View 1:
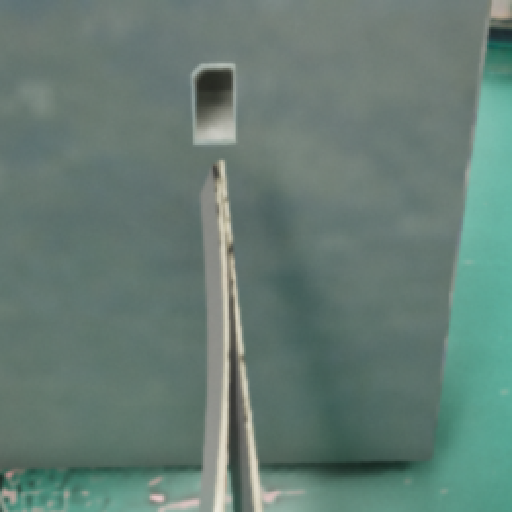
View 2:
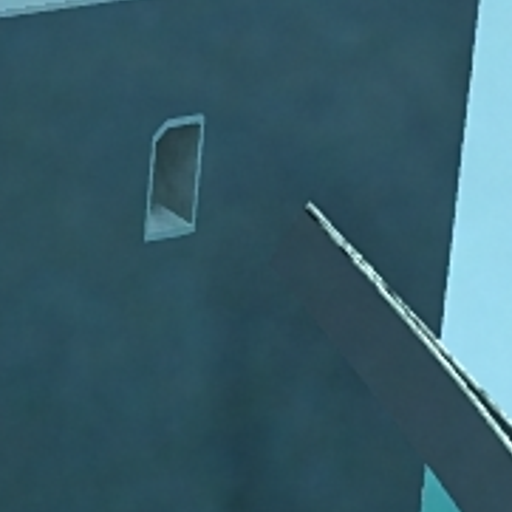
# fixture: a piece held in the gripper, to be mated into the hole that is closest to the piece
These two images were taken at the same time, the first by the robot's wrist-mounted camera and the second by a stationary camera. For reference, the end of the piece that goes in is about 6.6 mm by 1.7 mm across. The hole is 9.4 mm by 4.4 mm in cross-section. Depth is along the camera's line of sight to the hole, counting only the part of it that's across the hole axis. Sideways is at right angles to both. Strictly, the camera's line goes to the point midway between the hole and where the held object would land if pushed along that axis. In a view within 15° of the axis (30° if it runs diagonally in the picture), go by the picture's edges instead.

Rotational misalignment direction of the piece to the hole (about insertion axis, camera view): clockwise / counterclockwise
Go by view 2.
clockwise
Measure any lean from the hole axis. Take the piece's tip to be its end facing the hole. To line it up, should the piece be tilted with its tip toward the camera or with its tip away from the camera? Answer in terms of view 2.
Tilt it 13° with its tip away from the camera.
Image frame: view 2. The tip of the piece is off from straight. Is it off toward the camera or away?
toward
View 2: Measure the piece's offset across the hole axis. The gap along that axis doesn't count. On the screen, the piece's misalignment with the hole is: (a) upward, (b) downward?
(a) upward
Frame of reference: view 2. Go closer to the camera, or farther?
Farther.
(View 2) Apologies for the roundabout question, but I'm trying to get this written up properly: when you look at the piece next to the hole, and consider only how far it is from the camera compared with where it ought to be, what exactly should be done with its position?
Move it farther from the camera
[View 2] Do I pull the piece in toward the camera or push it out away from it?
Push it out away from the camera, 1.0 mm.
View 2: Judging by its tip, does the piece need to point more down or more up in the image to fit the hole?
down
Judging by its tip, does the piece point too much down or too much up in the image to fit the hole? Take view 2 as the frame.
up
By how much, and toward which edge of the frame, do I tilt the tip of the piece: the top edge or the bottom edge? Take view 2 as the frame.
17° toward the bottom edge
